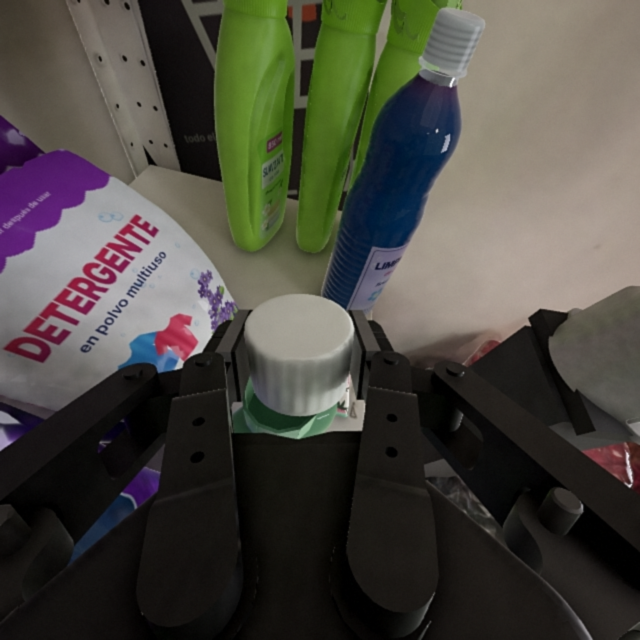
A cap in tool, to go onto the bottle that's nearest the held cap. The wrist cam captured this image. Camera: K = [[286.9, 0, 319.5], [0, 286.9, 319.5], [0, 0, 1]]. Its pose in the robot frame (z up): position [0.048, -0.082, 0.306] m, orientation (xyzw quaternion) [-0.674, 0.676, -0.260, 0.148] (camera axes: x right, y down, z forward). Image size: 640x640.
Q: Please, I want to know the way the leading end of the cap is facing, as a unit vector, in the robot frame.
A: [-0.29, -0.09, -0.95]

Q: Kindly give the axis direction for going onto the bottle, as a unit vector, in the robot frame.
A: [0.00, 0.00, -1.00]

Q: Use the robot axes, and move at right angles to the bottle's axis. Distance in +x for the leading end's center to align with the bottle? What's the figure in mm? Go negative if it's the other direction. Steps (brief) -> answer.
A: Move right ≈ -6.9 mm, along [-0.17, -0.99, 0.00]
Move away from the camera ≈ -5.8 mm, along [0.99, -0.17, 0.00]
x: -6.9 × -0.17 + -5.8 × 0.99 = -4.6 mm
Answer: -4.6

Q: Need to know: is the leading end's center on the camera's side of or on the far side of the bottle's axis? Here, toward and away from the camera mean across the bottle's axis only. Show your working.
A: Leading end at (300, 376), bottle at (282, 390)
Gap along the axis ≈ 6.2 mm
Pushed straight on, it lands at (299, 381)
Its miss has a component of 11.8 px away from the camera
Scale that way ≈ 2.05 px/mm
Offset = 11.8 / 2.05 = 5.8 mm
Answer: far side

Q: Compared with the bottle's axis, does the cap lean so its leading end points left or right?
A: right

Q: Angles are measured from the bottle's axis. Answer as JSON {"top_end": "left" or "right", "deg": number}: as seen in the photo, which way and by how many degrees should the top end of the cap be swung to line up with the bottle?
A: {"top_end": "right", "deg": 8}

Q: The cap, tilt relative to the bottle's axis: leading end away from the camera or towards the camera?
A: towards

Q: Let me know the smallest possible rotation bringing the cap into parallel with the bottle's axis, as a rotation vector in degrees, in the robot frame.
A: [5, -17, 0]

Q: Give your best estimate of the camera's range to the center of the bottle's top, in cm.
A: 13.7 cm

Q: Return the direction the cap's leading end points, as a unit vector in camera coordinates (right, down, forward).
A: [-0.04, 0.77, 0.64]

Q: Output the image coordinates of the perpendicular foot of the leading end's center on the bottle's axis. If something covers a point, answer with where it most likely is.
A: (283, 385)
